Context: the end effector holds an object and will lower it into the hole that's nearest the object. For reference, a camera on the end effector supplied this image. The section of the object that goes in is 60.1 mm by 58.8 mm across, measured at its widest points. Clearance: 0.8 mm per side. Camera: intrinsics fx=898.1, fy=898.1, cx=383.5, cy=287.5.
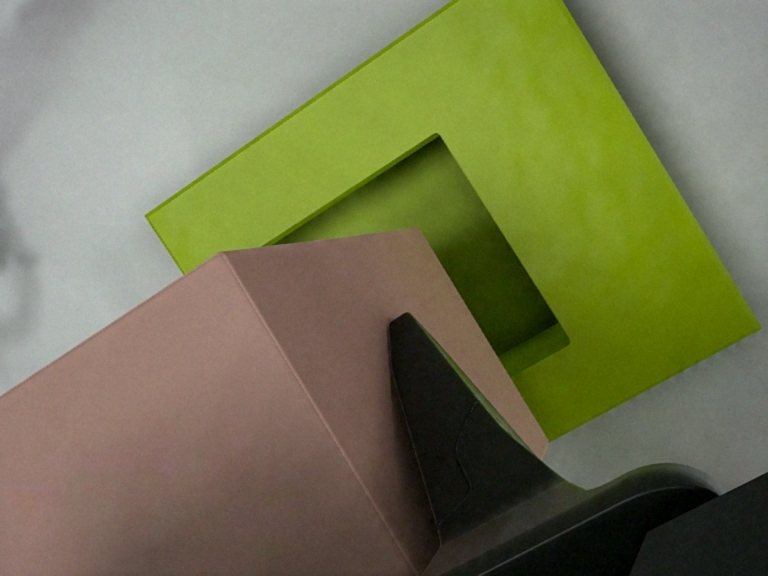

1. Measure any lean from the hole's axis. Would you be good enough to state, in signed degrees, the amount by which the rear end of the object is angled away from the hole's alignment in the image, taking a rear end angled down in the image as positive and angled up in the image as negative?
-6°
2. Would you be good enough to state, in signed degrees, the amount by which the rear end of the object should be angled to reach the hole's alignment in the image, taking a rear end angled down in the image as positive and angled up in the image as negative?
+6°
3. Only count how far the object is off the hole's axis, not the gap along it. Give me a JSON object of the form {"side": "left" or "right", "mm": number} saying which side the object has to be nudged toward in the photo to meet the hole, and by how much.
{"side": "right", "mm": 3.1}
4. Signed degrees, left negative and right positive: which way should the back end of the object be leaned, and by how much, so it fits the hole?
+6°
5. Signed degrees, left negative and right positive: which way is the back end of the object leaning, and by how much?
-6°
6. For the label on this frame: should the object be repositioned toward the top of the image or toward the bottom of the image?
Top
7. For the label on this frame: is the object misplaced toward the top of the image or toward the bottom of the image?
Bottom
